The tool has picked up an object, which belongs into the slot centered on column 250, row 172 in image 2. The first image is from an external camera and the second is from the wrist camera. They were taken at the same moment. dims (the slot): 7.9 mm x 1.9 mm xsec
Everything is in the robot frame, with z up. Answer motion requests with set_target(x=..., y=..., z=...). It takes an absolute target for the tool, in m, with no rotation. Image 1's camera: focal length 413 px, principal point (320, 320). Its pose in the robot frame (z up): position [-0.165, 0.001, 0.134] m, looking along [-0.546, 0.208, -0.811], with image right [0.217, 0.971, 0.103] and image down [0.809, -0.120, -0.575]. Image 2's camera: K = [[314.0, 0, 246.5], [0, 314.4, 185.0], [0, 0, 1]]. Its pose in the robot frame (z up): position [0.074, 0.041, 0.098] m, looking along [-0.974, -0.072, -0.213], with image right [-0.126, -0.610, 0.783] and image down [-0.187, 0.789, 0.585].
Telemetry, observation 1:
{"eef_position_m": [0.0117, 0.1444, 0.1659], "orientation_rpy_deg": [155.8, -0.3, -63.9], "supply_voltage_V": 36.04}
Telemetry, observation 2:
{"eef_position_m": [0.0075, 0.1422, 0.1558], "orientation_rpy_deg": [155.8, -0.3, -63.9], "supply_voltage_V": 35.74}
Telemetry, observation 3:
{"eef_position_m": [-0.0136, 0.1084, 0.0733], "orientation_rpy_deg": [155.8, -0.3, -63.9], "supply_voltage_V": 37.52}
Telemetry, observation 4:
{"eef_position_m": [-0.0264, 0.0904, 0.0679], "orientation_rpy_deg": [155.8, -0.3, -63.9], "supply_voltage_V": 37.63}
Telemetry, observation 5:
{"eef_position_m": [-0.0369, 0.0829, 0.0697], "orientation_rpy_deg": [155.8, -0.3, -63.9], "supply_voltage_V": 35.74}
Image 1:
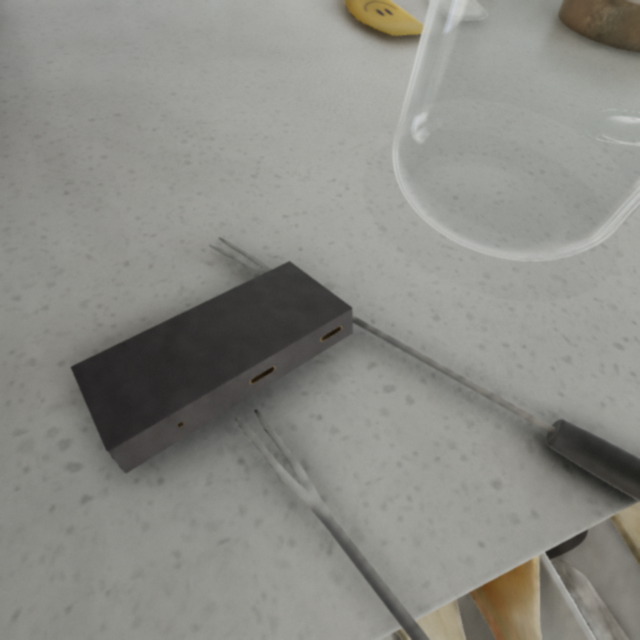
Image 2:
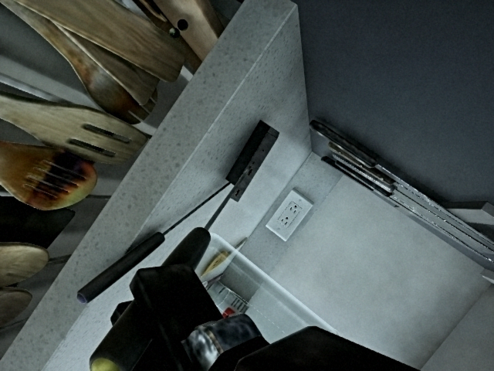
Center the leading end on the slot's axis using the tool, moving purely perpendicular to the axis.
set_target(x=-0.0417, y=0.0915, z=0.0723)

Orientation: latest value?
[155.8, -0.3, -63.9]

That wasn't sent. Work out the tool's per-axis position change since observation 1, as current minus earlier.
[-0.0486, -0.0615, -0.0962]

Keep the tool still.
set_target(x=-0.0369, y=0.0829, z=0.0697)
